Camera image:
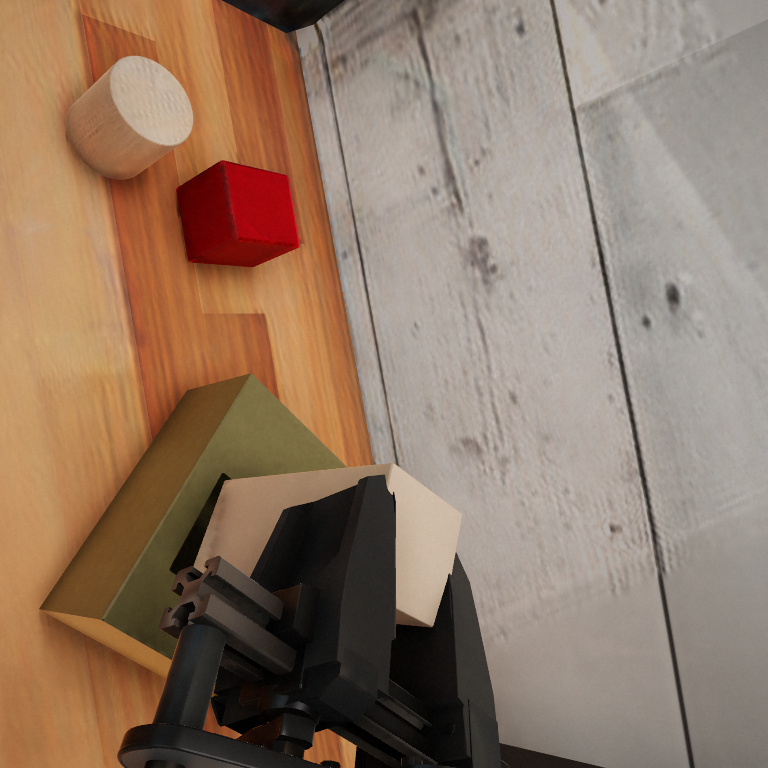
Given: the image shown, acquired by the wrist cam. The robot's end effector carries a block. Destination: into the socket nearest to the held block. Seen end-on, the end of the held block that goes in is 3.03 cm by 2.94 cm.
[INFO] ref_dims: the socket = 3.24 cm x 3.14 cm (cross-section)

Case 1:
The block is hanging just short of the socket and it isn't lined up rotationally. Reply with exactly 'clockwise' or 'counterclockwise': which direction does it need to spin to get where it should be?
clockwise
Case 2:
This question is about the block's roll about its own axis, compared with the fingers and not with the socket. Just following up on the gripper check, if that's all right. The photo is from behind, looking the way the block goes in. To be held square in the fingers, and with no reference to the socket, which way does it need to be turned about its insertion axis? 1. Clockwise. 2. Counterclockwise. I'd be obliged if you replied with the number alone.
1
